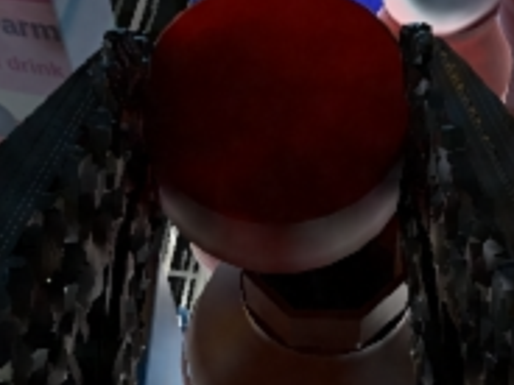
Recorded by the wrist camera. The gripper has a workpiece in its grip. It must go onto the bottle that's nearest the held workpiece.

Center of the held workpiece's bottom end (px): (279, 148)
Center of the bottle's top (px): (327, 245)
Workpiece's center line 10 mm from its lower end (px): (277, 114)
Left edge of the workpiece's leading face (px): (147, 145)
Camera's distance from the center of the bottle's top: 13.5 cm
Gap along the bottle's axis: 28 mm
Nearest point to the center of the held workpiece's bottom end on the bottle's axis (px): (330, 137)
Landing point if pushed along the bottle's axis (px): (284, 255)
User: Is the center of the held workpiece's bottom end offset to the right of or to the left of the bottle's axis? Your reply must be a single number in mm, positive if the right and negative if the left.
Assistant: -6
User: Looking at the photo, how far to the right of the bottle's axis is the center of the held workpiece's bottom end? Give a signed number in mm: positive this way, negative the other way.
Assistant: -6
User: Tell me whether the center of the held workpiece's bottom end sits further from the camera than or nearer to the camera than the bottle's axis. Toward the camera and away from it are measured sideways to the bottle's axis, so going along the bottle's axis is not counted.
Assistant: Nearer
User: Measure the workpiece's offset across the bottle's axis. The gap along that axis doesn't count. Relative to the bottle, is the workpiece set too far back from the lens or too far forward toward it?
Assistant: Too far forward toward the lens, 2 mm.
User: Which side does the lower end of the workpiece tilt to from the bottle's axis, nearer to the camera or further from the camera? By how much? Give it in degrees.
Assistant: 12° further
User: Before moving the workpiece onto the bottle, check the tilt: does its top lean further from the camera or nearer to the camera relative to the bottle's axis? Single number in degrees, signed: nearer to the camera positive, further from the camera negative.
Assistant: 12
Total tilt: 12°
